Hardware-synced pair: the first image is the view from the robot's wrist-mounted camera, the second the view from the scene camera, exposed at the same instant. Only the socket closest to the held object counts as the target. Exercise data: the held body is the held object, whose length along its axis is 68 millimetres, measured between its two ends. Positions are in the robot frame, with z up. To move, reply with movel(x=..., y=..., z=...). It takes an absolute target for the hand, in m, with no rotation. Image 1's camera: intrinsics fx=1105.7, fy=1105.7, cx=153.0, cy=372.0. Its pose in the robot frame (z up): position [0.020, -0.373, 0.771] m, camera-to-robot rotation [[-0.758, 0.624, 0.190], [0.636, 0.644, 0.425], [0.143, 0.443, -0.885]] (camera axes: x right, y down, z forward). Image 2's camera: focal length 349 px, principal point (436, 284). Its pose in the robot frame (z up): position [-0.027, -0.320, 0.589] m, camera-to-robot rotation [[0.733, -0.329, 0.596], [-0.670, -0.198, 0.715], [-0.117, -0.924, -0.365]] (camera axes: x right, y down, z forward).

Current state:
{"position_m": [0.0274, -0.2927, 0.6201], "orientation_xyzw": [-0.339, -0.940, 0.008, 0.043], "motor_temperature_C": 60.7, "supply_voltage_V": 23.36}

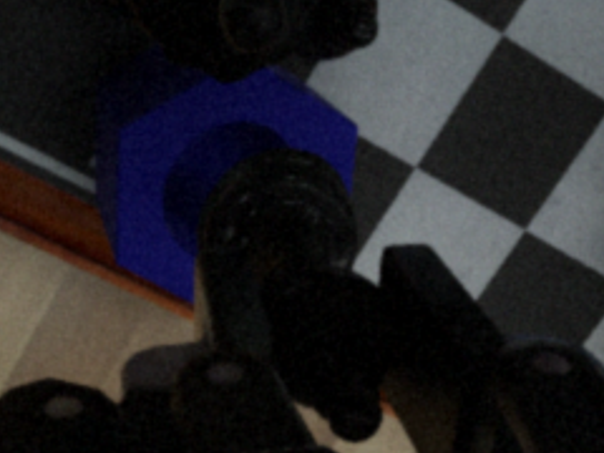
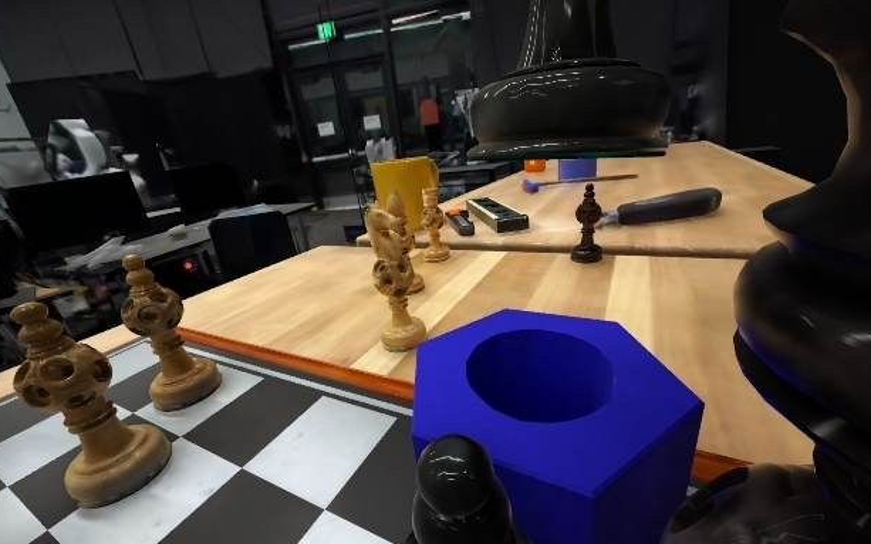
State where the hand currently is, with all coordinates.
[0.0274, -0.2927, 0.6201]

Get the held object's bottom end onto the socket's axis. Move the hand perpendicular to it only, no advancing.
movel(x=0.0311, y=-0.2857, z=0.6201)
